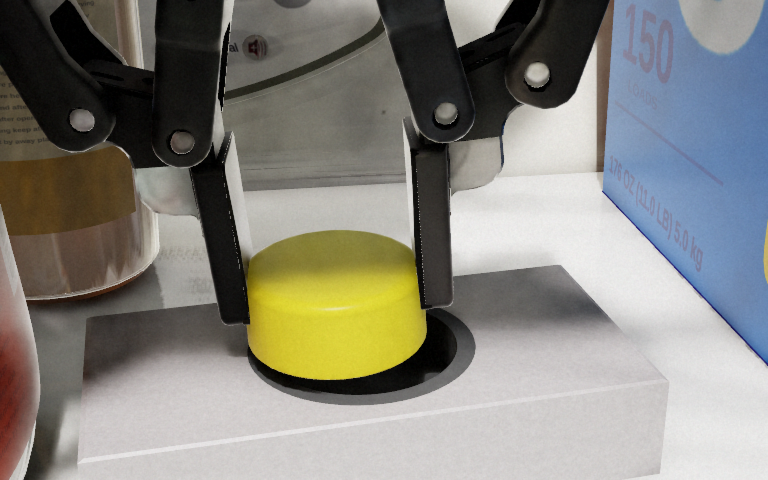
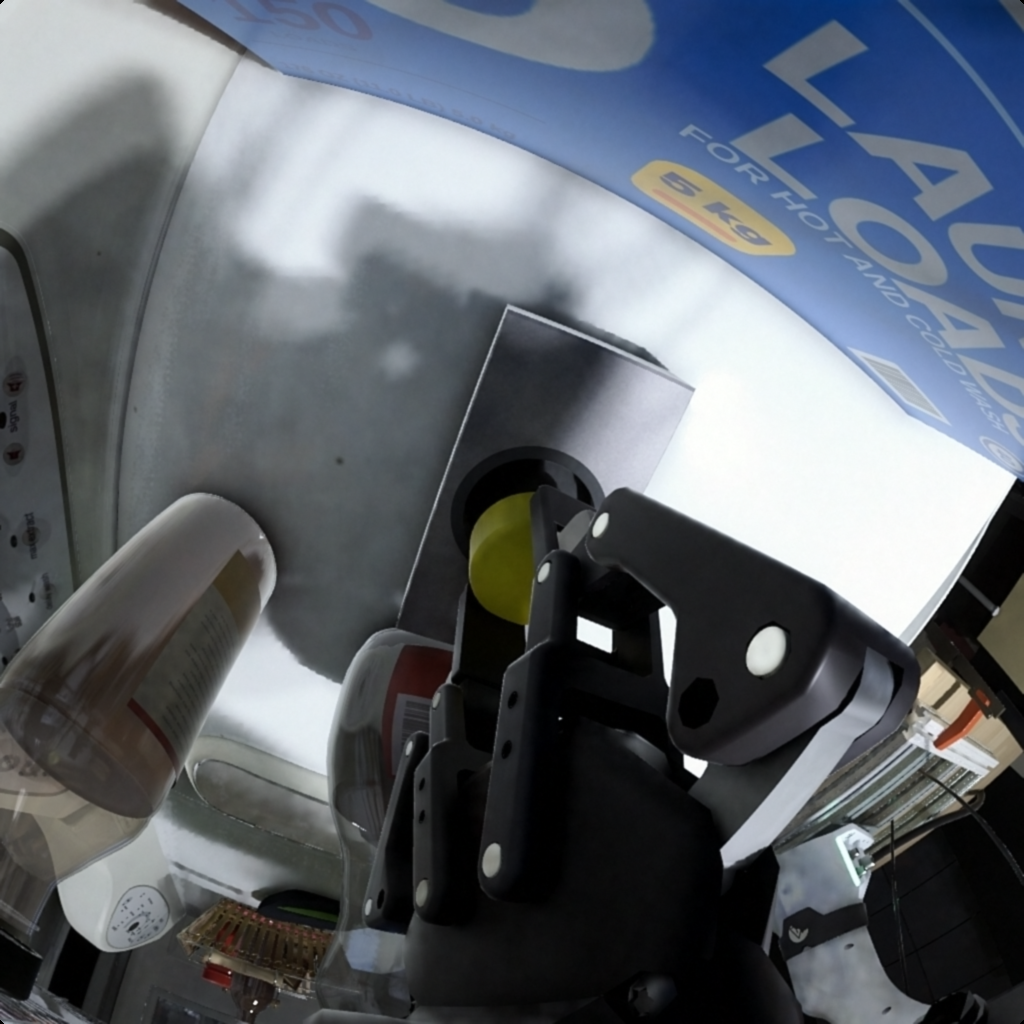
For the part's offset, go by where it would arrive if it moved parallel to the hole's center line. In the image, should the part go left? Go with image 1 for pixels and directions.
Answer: No
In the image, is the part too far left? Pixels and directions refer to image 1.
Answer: Yes
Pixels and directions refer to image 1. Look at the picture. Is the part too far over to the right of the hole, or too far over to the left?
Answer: left
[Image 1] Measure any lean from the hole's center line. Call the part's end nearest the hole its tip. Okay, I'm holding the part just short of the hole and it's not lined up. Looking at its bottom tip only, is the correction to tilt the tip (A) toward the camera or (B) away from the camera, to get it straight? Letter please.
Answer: A
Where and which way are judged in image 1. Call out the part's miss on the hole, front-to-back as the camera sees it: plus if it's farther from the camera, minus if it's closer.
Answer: -4 mm
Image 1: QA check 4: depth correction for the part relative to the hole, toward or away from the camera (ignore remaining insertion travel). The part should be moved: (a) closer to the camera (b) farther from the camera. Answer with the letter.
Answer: b
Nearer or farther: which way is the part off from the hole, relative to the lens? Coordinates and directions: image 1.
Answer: Nearer
